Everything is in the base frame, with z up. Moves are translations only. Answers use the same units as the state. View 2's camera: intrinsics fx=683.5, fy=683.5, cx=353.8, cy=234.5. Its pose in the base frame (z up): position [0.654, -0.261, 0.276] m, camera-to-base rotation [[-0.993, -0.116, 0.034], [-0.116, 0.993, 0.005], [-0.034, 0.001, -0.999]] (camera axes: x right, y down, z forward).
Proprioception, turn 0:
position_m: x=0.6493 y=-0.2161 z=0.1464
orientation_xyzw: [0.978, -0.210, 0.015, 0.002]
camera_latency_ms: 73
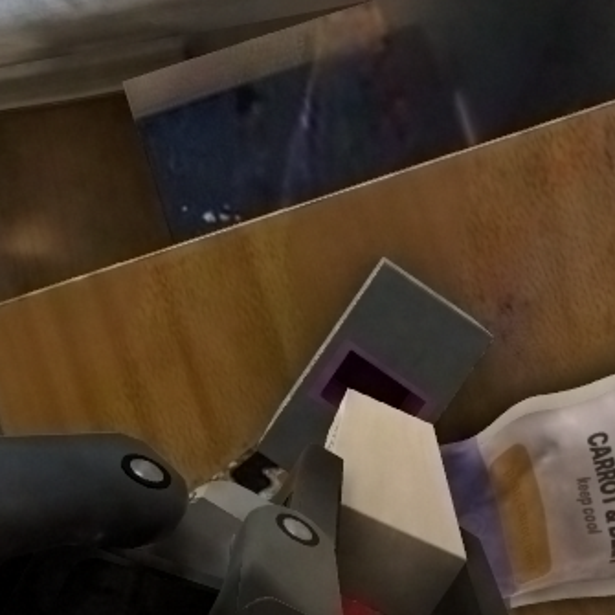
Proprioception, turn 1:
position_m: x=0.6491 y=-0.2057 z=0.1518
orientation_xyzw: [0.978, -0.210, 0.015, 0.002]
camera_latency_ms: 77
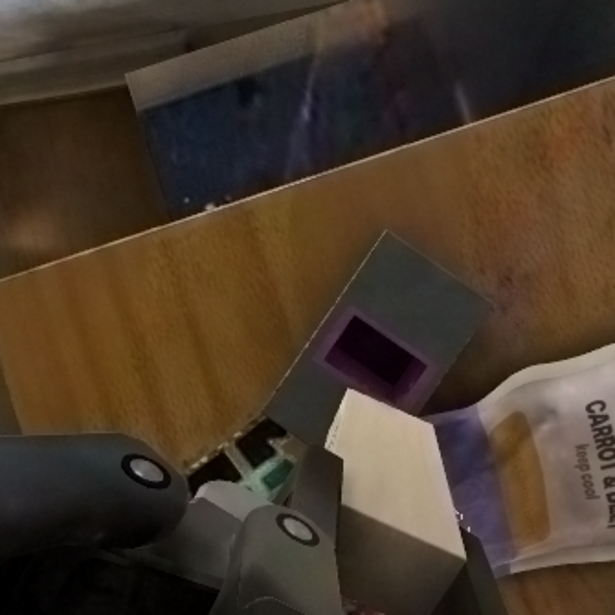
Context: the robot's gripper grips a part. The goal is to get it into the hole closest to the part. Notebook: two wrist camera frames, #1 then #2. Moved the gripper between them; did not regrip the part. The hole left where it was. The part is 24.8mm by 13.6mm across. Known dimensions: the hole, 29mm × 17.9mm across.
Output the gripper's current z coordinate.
0.1518
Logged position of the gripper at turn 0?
x=0.6493 y=-0.2161 z=0.1464
